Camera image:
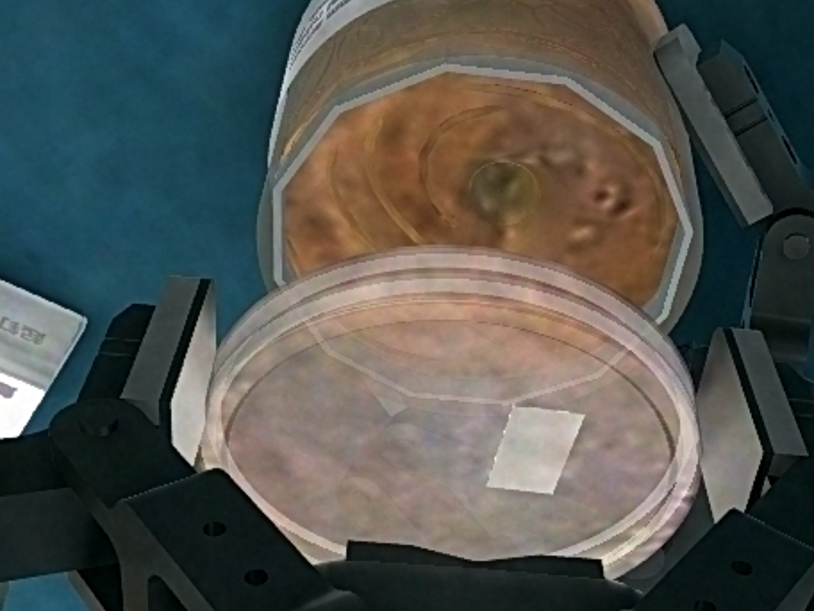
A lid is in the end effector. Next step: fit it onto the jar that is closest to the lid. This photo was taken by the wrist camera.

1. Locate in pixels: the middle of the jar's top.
(480, 256)
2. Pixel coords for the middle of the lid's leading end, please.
(451, 431)
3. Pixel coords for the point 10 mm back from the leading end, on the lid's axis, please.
(450, 475)
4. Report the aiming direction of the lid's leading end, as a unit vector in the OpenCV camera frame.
[0.00, -0.76, 0.66]
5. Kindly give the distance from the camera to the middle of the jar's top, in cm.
22.6 cm
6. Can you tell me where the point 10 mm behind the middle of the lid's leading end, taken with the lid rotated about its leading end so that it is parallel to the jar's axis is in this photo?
(450, 472)
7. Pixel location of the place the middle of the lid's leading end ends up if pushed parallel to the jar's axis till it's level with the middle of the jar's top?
(454, 316)
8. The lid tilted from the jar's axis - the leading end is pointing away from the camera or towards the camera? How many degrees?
towards, 4°
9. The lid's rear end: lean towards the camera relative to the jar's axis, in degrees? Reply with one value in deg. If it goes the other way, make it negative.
-4
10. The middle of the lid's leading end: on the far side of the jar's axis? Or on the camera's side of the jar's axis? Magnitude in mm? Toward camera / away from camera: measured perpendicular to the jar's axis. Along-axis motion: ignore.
far side, 14.9 mm
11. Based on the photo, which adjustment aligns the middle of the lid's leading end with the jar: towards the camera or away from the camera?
towards
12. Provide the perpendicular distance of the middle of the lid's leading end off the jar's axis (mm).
15.6 mm
